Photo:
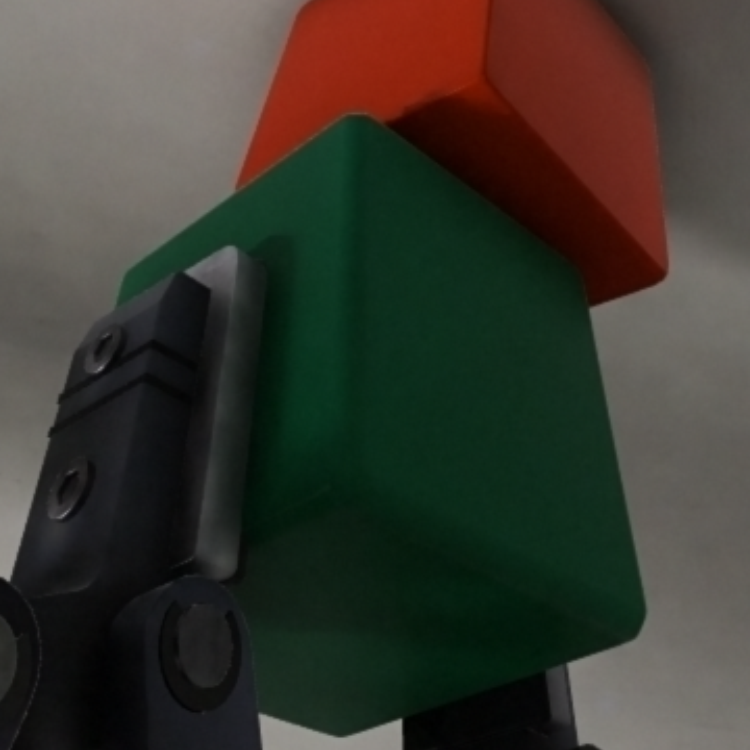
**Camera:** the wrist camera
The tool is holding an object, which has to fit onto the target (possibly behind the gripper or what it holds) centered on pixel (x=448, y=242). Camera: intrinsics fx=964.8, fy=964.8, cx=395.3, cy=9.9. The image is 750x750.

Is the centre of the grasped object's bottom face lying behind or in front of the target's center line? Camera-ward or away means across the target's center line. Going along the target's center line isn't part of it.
behind
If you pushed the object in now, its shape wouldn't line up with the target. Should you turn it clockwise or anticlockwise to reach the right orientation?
Turn it clockwise.
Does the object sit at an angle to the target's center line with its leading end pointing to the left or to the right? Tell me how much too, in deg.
left, 8 deg
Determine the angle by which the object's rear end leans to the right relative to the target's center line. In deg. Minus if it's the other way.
8
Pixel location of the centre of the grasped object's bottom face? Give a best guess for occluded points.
[353, 267]
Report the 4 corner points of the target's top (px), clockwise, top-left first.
[226, 203], [483, 75], [674, 282], [422, 367]
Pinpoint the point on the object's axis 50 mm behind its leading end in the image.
[345, 641]
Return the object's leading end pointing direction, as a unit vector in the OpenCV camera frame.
[-0.02, -0.61, 0.79]
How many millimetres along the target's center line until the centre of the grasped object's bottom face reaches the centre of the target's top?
5.1 mm
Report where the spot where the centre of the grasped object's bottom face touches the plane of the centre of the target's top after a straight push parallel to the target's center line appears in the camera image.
[359, 240]
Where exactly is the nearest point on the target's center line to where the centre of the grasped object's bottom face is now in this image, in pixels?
[445, 269]
